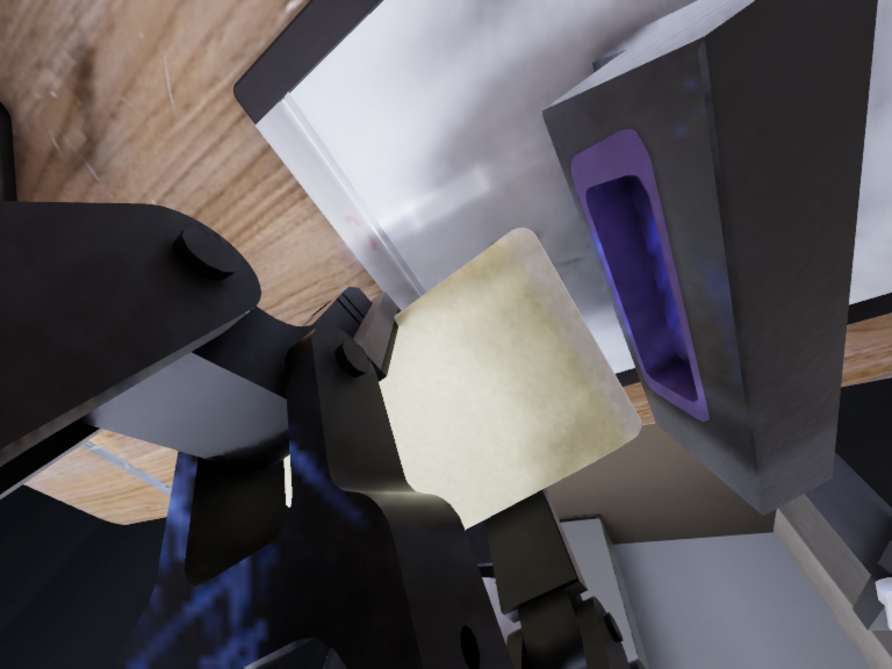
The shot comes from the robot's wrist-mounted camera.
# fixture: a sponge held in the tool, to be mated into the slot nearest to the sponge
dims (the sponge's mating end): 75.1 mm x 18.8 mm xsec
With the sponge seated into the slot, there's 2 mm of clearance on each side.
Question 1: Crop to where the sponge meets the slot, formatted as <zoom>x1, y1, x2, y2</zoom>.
<zoom>300, 30, 840, 570</zoom>
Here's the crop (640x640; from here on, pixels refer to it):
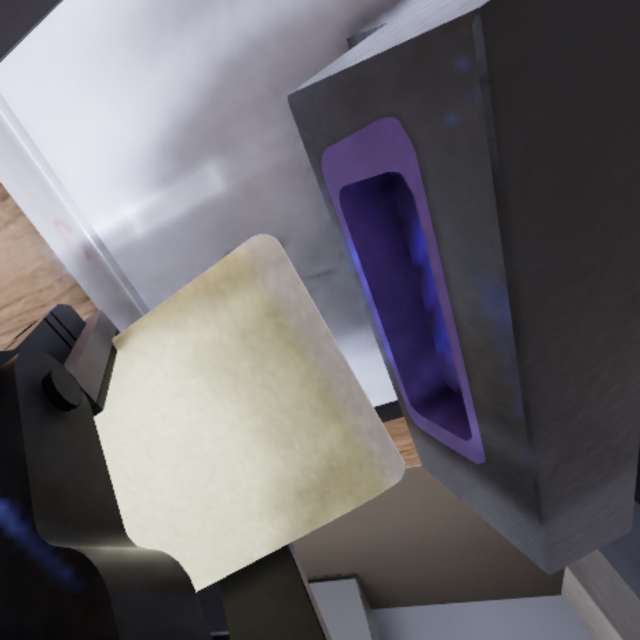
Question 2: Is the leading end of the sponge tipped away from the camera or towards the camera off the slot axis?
towards
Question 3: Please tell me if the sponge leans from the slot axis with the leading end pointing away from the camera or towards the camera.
towards
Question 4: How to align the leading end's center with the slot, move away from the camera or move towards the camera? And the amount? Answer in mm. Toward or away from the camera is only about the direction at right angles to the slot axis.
6.0 mm away
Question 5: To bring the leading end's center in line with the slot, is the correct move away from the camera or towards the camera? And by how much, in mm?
6.0 mm away
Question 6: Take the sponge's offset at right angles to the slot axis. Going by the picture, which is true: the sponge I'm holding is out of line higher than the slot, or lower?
higher
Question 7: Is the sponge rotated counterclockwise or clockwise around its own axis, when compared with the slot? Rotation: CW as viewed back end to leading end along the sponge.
counterclockwise
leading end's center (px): (341, 361)
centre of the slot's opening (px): (409, 327)
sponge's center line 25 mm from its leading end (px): (251, 418)
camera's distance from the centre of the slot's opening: 10.6 cm
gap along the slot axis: 19.4 mm
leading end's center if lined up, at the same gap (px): (340, 371)
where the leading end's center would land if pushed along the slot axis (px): (415, 314)
